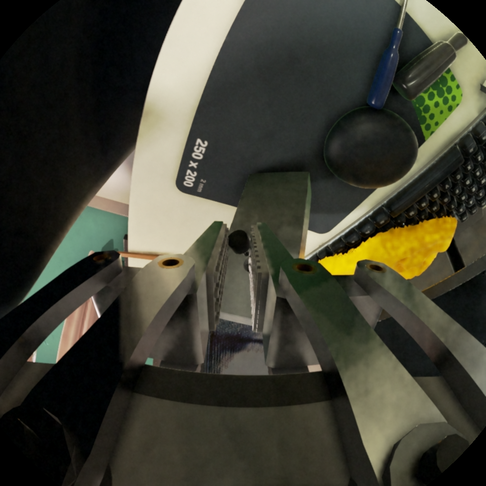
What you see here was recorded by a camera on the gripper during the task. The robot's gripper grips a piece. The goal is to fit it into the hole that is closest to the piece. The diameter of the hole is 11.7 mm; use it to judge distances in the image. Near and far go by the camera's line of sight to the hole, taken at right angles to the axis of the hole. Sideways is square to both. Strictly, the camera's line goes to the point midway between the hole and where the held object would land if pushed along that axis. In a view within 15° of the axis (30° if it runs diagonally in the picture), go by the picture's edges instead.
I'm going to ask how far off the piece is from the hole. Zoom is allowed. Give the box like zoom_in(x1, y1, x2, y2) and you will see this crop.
zoom_in(220, 220, 320, 320)
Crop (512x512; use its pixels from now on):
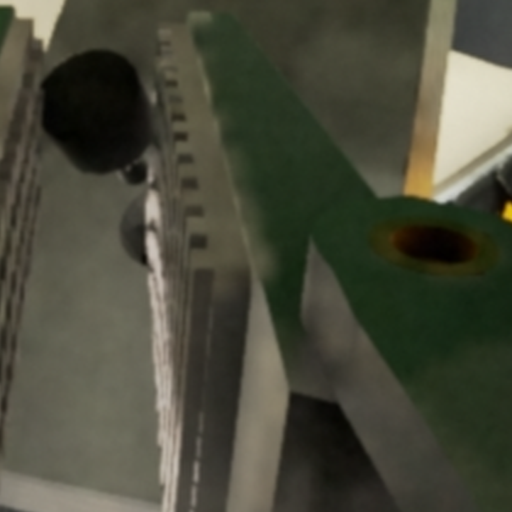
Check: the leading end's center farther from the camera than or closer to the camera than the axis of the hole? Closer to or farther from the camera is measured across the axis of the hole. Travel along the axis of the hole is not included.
closer
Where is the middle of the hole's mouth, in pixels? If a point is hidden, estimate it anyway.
(164, 225)
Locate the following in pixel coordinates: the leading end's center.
(136, 174)
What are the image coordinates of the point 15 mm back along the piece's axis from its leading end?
(88, 97)
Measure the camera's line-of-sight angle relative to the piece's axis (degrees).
36°
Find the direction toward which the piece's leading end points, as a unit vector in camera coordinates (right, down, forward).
[0.32, 0.54, 0.78]
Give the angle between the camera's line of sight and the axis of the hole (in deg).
32°
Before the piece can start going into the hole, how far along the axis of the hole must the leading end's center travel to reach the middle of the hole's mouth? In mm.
19.8 mm
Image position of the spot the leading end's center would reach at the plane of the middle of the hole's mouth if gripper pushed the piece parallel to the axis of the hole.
(182, 252)
